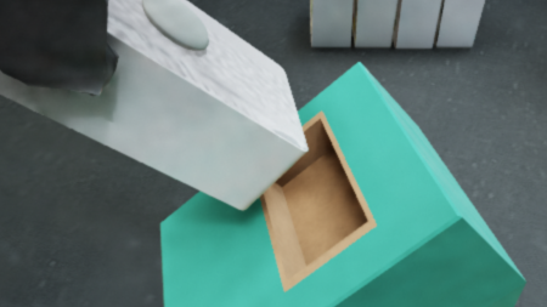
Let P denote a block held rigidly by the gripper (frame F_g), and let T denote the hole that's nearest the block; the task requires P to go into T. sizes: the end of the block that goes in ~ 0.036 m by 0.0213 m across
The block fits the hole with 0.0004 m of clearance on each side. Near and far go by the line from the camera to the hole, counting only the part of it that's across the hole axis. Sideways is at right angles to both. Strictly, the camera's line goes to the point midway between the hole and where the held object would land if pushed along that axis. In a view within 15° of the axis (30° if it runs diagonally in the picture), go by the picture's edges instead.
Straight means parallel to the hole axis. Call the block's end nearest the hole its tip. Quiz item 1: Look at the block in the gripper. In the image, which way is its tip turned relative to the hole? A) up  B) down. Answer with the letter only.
A
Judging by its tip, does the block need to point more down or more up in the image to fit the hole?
down
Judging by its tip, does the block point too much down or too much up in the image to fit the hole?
up
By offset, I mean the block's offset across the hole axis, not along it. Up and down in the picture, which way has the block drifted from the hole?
Up
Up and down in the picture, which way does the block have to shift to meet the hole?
Down
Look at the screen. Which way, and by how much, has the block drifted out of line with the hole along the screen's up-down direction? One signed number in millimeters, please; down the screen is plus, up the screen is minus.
-5.0 mm
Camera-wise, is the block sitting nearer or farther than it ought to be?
farther
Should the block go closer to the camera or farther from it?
Closer
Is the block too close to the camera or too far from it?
Too far
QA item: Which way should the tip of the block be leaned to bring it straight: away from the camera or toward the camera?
The tip should be leaned 5.3° away from the camera.
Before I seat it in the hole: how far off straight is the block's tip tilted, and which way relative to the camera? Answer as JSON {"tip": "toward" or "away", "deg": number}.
{"tip": "toward", "deg": 5.3}
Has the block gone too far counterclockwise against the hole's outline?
No
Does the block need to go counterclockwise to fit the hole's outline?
Yes
